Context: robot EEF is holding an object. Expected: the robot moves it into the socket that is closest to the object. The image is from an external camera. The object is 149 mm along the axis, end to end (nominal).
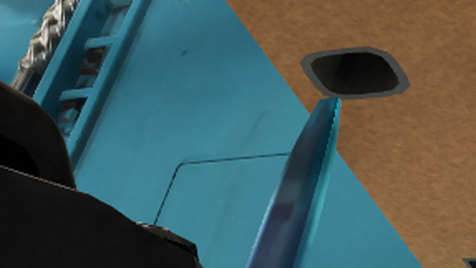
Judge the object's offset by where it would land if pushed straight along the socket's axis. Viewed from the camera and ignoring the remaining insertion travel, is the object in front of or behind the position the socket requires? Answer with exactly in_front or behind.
in_front
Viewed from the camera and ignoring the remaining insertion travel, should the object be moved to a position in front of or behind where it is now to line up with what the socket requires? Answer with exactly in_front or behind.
behind
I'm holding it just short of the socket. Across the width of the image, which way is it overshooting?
To the left.
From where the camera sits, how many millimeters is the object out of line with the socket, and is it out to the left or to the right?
2.0 mm, to the left
